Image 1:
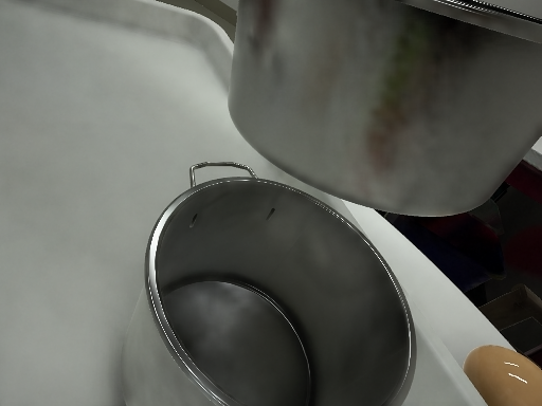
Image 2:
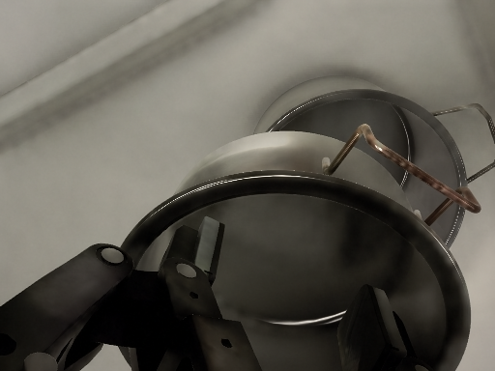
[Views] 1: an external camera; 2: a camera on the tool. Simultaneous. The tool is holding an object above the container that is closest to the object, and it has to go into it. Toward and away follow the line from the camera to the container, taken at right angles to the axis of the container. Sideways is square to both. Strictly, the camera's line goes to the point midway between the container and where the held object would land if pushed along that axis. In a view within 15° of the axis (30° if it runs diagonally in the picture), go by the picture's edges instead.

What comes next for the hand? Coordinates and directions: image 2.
Swing the object's back end 9 deg right and 9 deg towards the camera, pivoting on its leading end. Move the object 2.7 cm right and 1.2 cm away from the camera. Then guide it straight in.

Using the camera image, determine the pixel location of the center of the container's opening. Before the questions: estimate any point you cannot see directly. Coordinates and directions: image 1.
x=294, y=276

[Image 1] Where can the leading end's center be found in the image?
x=354, y=138

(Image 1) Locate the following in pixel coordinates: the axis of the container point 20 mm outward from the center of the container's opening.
x=325, y=239

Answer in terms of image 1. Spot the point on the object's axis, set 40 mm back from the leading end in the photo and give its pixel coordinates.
x=409, y=5

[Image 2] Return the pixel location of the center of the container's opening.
x=352, y=204

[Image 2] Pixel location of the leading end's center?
x=288, y=237

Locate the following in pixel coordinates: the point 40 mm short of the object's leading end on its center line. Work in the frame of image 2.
x=283, y=318

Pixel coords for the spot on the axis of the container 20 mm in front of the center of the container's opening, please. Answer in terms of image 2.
x=361, y=222

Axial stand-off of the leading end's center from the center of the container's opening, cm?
4.0 cm

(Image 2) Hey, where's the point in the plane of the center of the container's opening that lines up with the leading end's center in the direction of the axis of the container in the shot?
x=283, y=198

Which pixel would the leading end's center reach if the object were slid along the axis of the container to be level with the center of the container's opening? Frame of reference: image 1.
x=298, y=218
